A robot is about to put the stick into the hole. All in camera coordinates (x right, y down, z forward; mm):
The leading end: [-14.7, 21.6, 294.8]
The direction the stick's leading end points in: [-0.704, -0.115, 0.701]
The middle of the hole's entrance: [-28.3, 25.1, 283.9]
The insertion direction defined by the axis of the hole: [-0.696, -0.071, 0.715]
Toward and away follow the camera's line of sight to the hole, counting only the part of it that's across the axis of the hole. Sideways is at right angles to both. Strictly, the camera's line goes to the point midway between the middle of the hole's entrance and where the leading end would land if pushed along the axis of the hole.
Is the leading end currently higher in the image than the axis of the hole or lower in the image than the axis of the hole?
Higher
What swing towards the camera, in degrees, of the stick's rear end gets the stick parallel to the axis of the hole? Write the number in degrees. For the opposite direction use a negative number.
+1
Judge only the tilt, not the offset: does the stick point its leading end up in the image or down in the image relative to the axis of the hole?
Up
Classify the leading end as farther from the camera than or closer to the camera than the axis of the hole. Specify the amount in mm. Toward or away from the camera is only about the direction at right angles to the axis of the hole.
16 mm farther
